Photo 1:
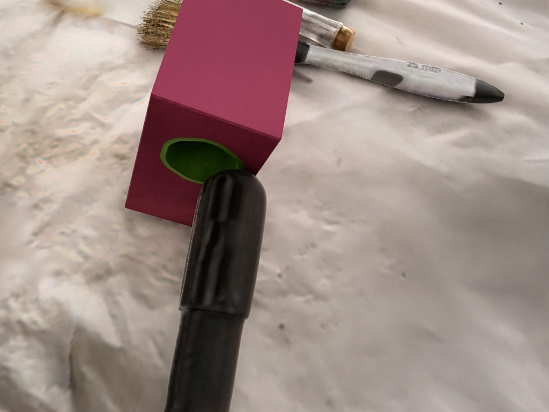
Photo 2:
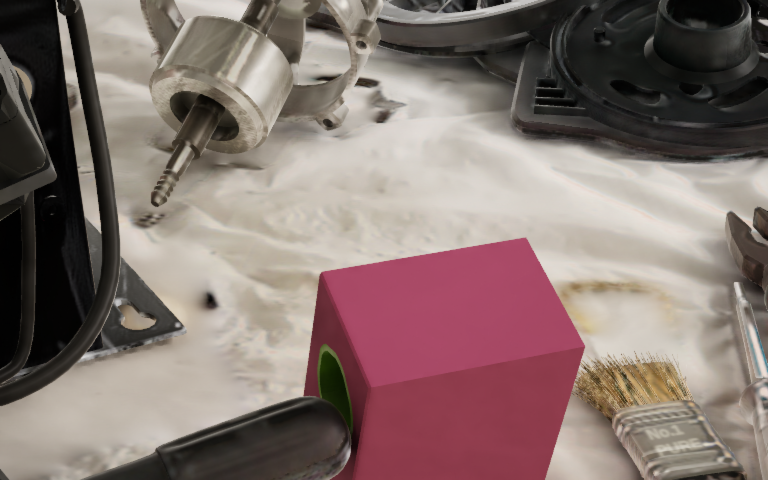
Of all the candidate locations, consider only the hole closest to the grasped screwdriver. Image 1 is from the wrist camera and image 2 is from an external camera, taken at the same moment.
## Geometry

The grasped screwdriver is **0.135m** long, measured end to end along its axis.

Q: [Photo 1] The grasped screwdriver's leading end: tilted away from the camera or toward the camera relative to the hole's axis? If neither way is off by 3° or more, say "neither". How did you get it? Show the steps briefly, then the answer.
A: If it were straight, the grasped screwdriver would be seen about 59° from end-on
It's seen about 68° from end-on
Its tail end leans 68 - 59 = 9° away from the camera, so its leading end points toward the camera
Answer: Toward
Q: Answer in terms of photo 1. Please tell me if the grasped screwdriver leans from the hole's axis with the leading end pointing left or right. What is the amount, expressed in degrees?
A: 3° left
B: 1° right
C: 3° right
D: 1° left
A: A
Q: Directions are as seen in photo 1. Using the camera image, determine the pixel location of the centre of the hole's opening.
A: (201, 162)
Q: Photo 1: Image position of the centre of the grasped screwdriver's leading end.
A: (237, 173)
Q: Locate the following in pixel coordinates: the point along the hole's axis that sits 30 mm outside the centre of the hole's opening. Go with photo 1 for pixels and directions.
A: (178, 254)
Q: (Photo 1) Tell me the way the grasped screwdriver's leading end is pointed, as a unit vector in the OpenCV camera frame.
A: [0.12, -0.94, 0.33]
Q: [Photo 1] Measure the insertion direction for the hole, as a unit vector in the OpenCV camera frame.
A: [0.14, -0.87, 0.48]
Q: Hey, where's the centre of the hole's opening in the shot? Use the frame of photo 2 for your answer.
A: (334, 397)
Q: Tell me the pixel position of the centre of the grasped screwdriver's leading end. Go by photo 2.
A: (344, 427)
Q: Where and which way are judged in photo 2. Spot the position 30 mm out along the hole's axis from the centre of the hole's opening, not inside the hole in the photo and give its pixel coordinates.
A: (210, 421)
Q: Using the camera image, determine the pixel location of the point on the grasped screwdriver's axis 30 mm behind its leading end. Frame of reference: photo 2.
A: (221, 472)
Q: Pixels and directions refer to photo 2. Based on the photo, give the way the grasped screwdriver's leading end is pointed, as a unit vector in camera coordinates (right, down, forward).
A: [0.92, -0.31, 0.25]
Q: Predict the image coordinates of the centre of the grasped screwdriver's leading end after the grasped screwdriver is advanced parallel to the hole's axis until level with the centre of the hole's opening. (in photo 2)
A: (350, 426)
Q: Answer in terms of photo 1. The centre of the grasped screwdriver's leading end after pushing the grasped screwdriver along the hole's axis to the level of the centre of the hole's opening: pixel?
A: (238, 169)
